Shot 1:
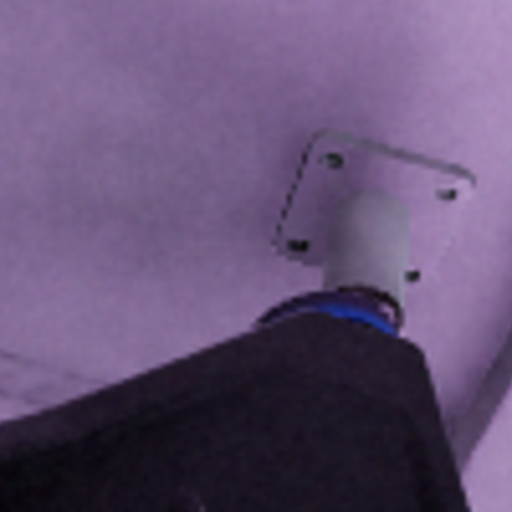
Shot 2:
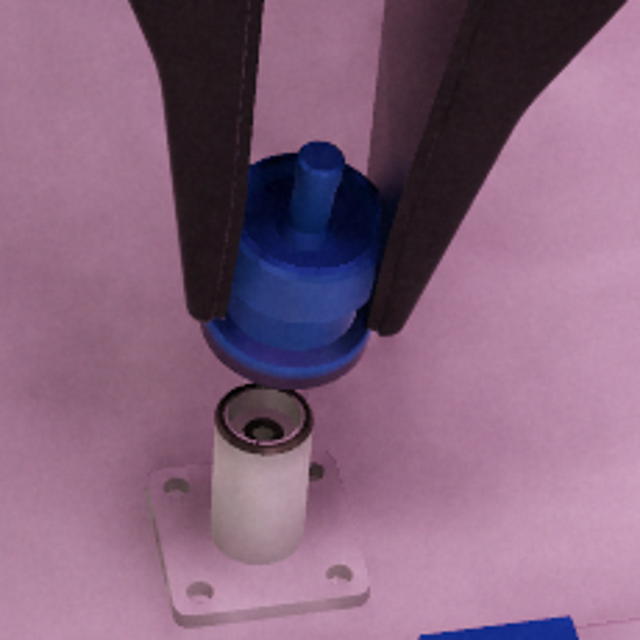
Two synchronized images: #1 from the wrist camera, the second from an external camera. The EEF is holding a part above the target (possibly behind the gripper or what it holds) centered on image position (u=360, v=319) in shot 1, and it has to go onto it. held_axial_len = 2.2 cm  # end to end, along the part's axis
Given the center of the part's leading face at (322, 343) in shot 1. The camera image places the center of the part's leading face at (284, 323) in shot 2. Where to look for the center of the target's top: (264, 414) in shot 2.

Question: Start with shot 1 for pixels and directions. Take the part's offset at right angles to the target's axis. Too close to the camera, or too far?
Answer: Too close.

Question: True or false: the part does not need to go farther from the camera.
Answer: False

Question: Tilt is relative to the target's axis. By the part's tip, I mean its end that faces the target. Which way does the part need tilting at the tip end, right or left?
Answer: Right

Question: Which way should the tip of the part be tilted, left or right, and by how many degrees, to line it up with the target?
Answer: Right, 10 degrees

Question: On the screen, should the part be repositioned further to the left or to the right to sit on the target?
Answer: It should be repositioned further to the right.

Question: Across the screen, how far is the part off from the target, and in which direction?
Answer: 3.4 mm to the left

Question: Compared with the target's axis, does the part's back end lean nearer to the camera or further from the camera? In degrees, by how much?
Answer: 1° nearer

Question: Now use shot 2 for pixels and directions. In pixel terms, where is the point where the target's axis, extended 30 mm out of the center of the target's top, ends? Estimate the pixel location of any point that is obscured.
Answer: (282, 145)

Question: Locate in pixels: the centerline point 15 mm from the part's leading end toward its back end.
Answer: (309, 213)

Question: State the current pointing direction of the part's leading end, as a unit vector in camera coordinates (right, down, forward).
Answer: [-0.21, 0.56, 0.80]

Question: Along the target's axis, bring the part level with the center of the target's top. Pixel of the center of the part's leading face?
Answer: (280, 379)

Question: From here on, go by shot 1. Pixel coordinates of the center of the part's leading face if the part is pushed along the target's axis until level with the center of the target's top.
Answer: (328, 294)

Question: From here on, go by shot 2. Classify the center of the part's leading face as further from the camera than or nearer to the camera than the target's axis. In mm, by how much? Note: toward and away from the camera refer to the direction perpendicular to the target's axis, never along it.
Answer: 4.3 mm further
